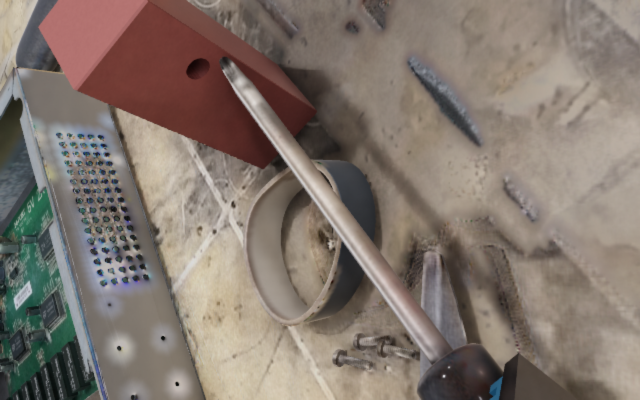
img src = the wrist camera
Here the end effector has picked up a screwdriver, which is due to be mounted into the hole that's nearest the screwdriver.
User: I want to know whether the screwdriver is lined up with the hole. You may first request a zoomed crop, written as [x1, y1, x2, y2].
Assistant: [160, 0, 300, 140]
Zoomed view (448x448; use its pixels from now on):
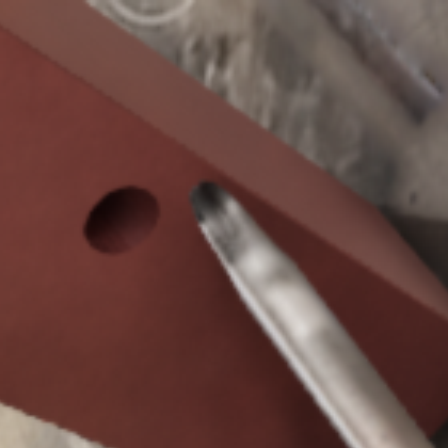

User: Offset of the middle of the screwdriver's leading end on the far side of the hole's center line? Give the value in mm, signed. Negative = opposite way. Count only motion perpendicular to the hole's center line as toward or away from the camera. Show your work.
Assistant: Leading end at [198, 186], hole at [121, 221]
Gap along the axis ≈ 4.2 mm
Pushed straight in, it lands at [175, 158]
Its miss has a component of 16.6 px nearer to the camera
Scale that way ≈ 8.56 px/mm
Offset = 16.6 / 8.56 = 1.9 mm
Final answer: -1.9

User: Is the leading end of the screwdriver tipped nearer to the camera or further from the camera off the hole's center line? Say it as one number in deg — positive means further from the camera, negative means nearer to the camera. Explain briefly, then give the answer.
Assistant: Leading end at [198, 186]
30 mm back along its center line: [368, 420]
If it were straight, that would be at [376, 411]
The difference has a component of 2.5 px further from the camera
At about 7.67 px/mm, that's 2.5 / 7.67 = 0.3 mm
Its rear end leans asin(0.3 / 30) = 1° that way, so its leading end points nearer to the camera
Final answer: -1

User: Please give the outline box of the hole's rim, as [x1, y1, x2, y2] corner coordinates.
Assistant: [83, 186, 159, 254]

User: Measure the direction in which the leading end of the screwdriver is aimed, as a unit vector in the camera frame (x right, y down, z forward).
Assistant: [-0.52, -0.72, 0.47]

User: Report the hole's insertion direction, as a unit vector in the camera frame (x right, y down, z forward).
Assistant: [-0.54, -0.69, 0.48]
